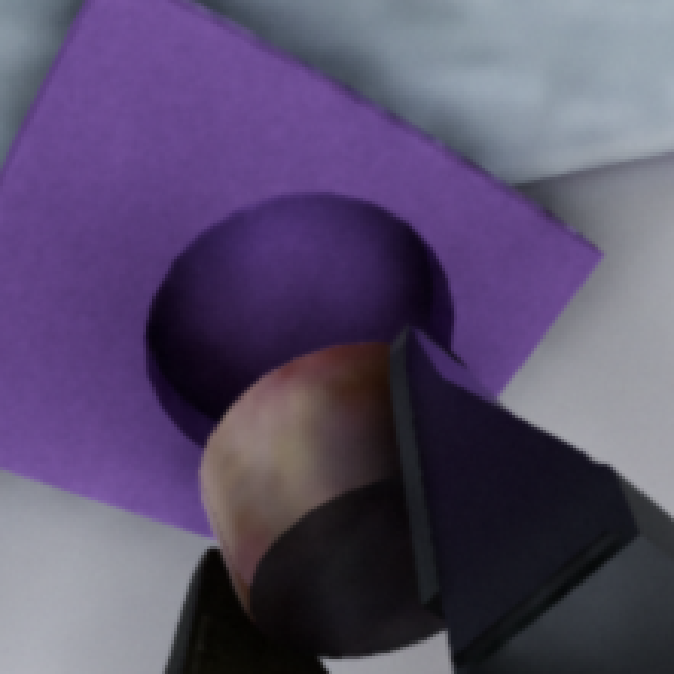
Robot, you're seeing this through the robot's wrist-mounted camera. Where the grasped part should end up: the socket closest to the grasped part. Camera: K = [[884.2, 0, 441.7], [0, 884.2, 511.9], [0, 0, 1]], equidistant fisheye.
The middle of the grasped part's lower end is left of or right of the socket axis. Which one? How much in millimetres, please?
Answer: Right, 0.3 mm
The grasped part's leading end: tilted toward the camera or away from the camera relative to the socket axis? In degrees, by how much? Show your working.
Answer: Leading end at (344, 453)
30 mm back along its center line: (390, 576)
If it were straight, that would be at (383, 556)
The difference has a component of 22.4 px away from the camera
At about 4.34 px/mm, that's 22.4 / 4.34 = 5.2 mm
Its tail end leans asin(5.2 / 30) = 10° that way, so its leading end points toward the camera
Answer: Toward, 10°
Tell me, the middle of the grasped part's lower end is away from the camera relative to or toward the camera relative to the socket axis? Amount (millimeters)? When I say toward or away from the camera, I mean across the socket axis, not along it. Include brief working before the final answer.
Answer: Leading end at (344, 453), socket at (303, 342)
Gap along the axis ≈ 9.6 mm
Pushed straight in, it lands at (334, 426)
Its miss has a component of 88.8 px away from the camera
Scale that way ≈ 4.45 px/mm
Offset = 88.8 / 4.45 = 20.0 mm
Answer: Away, 20.0 mm
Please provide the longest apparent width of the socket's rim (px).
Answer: 316 px
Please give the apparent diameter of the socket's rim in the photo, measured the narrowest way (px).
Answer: 274 px
